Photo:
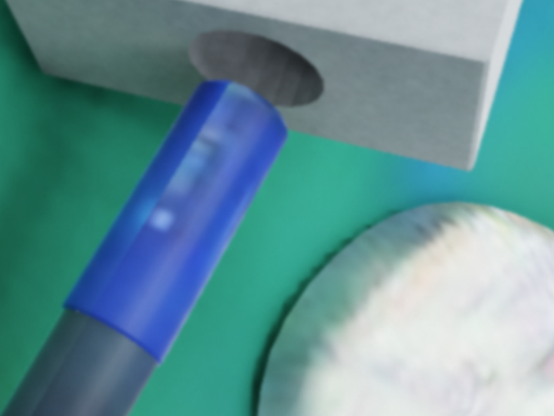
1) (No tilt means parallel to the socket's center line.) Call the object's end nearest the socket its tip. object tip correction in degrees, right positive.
-10

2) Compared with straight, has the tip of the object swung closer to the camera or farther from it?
closer

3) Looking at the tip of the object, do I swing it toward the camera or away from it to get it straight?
Away

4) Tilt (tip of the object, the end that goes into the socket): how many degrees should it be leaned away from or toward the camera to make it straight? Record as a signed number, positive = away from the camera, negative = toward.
2°
